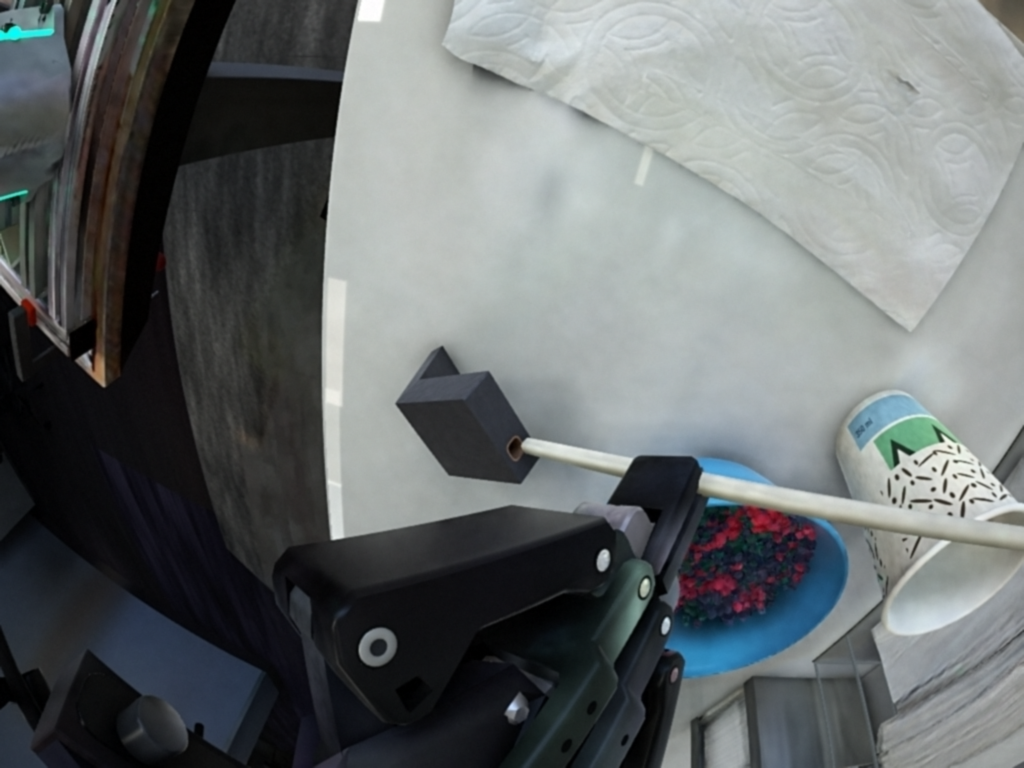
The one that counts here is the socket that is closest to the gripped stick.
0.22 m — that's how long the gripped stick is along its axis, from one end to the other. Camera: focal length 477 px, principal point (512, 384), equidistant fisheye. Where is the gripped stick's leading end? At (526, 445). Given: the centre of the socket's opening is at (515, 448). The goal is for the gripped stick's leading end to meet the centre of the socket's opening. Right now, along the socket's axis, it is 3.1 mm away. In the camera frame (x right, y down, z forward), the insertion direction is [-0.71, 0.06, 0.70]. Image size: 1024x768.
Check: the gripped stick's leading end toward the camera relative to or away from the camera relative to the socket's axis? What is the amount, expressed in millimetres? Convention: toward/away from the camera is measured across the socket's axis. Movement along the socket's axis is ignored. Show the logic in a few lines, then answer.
Leading end at (526, 445), socket at (515, 448)
Gap along the axis ≈ 3.1 mm
Pushed straight in, it lands at (521, 445)
Its miss has a component of 5.2 px away from the camera
Scale that way ≈ 1.71 px/mm
Offset = 5.2 / 1.71 = 3.0 mm
Answer: 3.0 mm away
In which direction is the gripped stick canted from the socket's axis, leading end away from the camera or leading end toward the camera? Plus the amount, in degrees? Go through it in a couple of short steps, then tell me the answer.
Leading end at (526, 445)
50 mm back along its center line: (618, 466)
If it were straight, that would be at (634, 448)
The difference has a component of 12.5 px toward the camera
At about 1.54 px/mm, that's 12.5 / 1.54 = 8.1 mm
Its rear end leans asin(8.1 / 50) = 9° that way, so its leading end points away from the camera
Answer: 9° away
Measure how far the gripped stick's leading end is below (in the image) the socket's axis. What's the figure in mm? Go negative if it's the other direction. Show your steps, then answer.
Leading end at (526, 445), socket at (515, 448)
Gap along the axis ≈ 3.1 mm
Pushed straight in, it lands at (521, 445)
Its miss has a component of 3.3 px up in the image
Scale that way ≈ 2.45 px/mm
Offset = 3.3 / 2.45 = 1.3 mm
Answer: -1.3
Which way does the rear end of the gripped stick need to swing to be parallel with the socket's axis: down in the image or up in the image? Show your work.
Leading end at (526, 445)
50 mm back along its center line: (618, 466)
If it were straight, that would be at (634, 448)
The difference has a component of 18.3 px down in the image
At about 3.0 px/mm, that's 18.3 / 3.0 = 6.1 mm
Its rear end leans asin(6.1 / 50) = 7° that way, so its leading end points up in the image
Answer: up
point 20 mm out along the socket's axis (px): (553, 449)
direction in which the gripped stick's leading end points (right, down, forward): [-0.57, -0.04, 0.82]
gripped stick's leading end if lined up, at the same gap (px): (521, 448)
